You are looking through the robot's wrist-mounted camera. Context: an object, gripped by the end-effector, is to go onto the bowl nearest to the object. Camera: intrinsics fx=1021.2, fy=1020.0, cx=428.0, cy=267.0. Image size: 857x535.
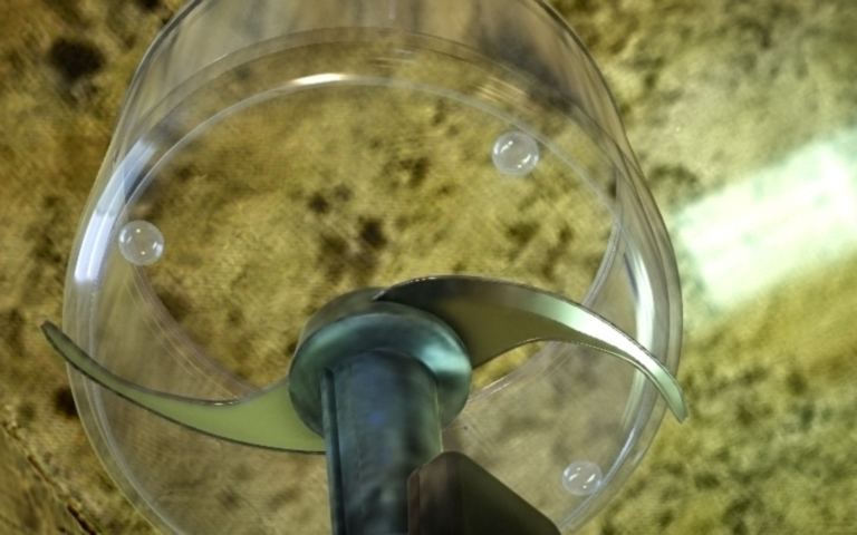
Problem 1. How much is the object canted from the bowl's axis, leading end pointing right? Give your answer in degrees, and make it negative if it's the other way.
-1
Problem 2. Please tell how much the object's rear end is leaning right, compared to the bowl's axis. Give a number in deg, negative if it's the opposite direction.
1
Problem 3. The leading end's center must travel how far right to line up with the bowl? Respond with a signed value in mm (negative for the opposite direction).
0
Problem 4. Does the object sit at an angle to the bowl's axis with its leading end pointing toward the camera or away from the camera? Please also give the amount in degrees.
11 deg toward
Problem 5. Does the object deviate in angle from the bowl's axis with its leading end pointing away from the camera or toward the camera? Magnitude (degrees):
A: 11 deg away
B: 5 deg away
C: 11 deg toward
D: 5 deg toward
C
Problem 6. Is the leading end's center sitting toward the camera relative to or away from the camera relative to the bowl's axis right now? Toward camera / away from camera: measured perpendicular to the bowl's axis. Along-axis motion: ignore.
Toward
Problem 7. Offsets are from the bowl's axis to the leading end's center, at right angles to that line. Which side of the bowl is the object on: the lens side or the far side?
the lens side
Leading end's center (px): (378, 348)
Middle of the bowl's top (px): (377, 365)
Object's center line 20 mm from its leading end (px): (382, 429)
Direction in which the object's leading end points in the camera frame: [-0.07, -0.53, 0.85]
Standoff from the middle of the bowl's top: 6 mm
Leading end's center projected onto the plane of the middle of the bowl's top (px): (378, 332)
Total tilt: 11 deg
